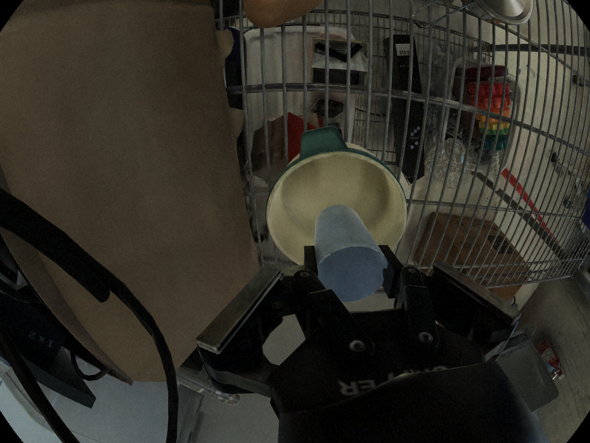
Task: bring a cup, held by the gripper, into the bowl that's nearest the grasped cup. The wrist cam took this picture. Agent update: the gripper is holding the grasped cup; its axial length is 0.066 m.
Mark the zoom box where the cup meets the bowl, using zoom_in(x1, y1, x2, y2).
zoom_in(230, 110, 460, 340)
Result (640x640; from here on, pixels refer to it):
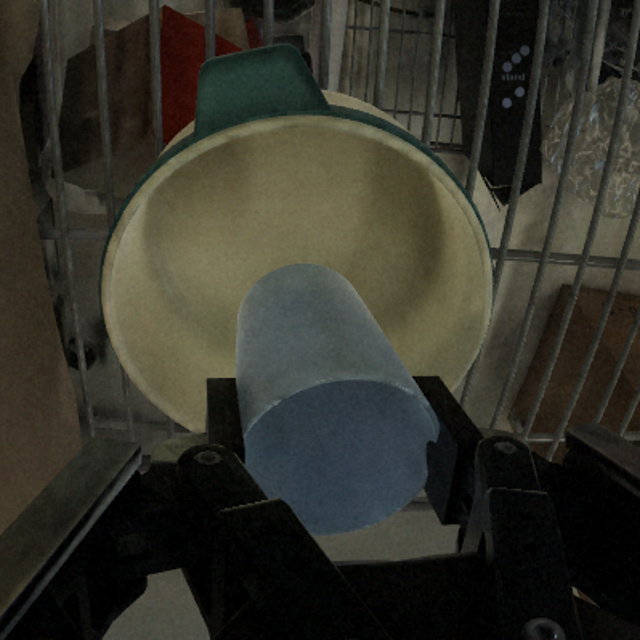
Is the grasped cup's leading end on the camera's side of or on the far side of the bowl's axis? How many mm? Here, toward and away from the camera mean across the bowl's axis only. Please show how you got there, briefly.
Leading end at [299, 318], bowl at [300, 316]
Gap along the axis ≈ 2.1 mm
Pushed straight in, it lands at [298, 314]
Its miss has a component of 1.8 px towards the camera
Scale that way ≈ 2.71 px/mm
Offset = 1.8 / 2.71 = 0.7 mm
Final answer: Camera's side, 0.7 mm
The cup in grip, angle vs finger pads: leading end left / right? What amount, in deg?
Left, 1°
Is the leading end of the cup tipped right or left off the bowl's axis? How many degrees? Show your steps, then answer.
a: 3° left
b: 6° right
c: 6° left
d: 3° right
Leading end at [299, 318]
50 mm back along its center line: [327, 419]
If it were straight, that would be at [307, 428]
The difference has a component of 19.7 px right
At about 4.03 px/mm, that's 19.7 / 4.03 = 4.9 mm
Its tail end leans asin(4.9 / 50) = 6° that way, so its leading end points left
Final answer: c
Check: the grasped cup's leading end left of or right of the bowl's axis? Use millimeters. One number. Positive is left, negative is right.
0.4
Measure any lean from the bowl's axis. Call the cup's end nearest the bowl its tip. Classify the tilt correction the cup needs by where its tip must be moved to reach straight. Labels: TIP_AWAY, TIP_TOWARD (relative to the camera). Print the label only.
TIP_TOWARD
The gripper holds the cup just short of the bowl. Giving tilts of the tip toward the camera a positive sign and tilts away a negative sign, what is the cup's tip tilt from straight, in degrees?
-2°
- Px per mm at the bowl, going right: 3.2
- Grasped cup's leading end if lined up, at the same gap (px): [300, 319]
